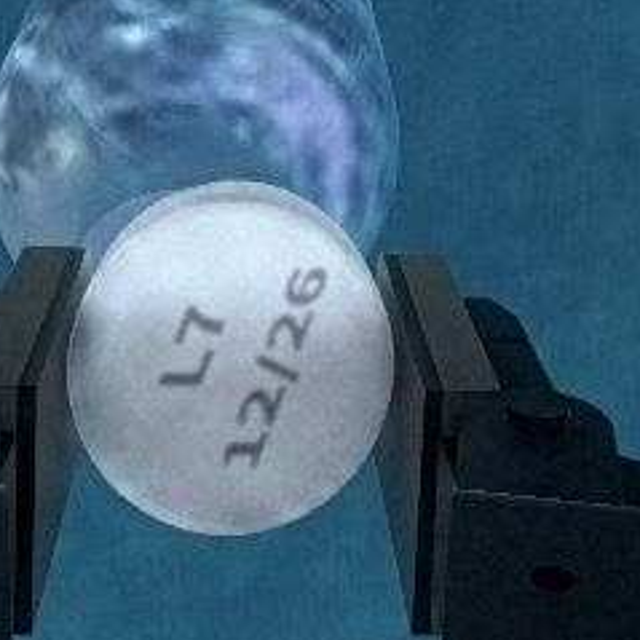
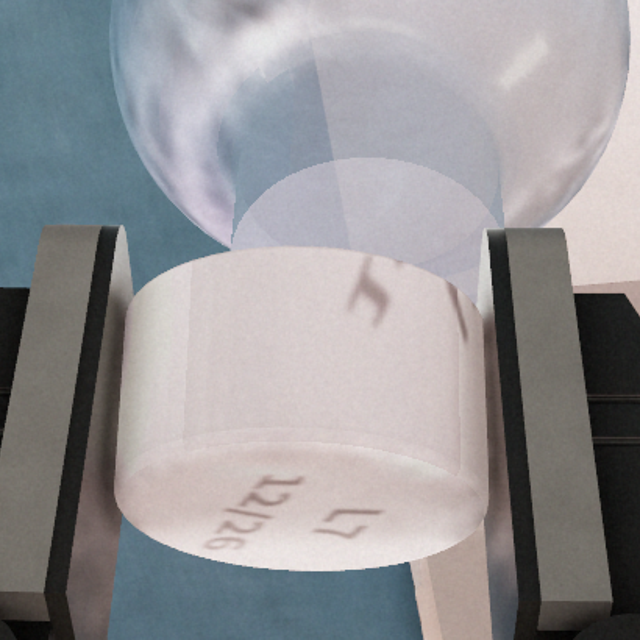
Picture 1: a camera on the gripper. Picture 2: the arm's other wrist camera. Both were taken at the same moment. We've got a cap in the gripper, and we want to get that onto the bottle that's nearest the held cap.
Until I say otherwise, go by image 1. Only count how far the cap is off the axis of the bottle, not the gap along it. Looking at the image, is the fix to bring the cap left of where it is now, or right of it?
The fix is to bring it left.
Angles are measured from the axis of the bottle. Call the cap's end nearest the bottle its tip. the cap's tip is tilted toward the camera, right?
no
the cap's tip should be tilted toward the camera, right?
yes
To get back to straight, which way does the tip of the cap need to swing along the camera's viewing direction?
Toward the camera
